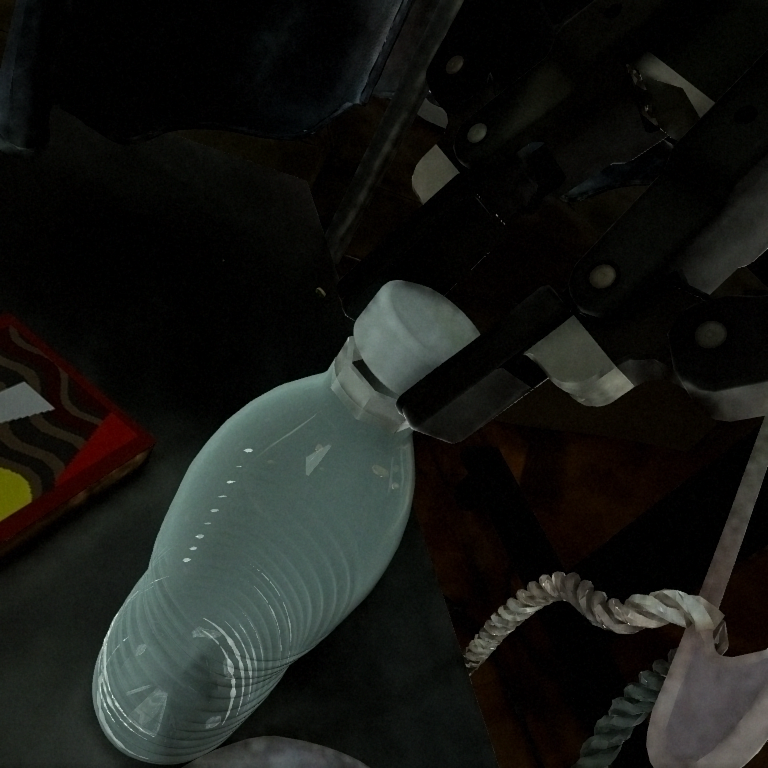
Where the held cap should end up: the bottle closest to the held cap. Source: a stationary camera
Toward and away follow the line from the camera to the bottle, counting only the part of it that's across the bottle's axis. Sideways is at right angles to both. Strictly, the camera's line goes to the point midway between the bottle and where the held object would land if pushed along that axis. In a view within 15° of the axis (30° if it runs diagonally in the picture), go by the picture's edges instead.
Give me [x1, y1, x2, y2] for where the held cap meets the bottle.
[290, 290, 470, 470]
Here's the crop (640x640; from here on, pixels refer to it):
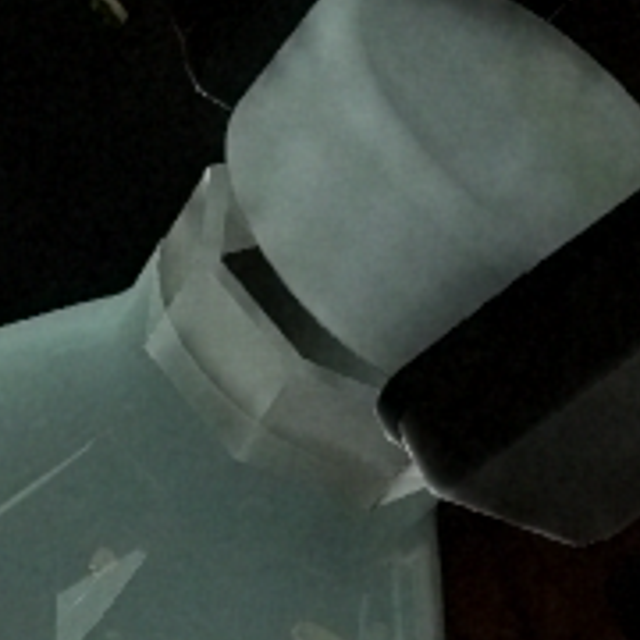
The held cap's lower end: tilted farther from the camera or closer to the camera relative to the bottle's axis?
closer
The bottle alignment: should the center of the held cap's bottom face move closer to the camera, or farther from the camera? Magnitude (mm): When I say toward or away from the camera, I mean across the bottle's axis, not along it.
closer, 0.9 mm
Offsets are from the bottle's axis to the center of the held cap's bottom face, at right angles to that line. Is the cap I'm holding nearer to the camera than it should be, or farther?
It's farther than it should be.
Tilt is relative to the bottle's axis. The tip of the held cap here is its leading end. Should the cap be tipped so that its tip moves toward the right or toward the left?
Its tip should move toward the right.
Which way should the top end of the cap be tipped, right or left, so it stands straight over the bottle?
It should be tipped left.
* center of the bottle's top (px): [366, 277]
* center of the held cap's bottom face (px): [420, 249]
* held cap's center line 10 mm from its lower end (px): [514, 142]
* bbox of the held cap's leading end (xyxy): [222, 81, 603, 434]
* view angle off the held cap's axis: 61 degrees
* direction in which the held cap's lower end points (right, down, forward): [-0.56, 0.63, 0.54]
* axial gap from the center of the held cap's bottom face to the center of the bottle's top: 3.4 mm
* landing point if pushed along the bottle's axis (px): [394, 286]
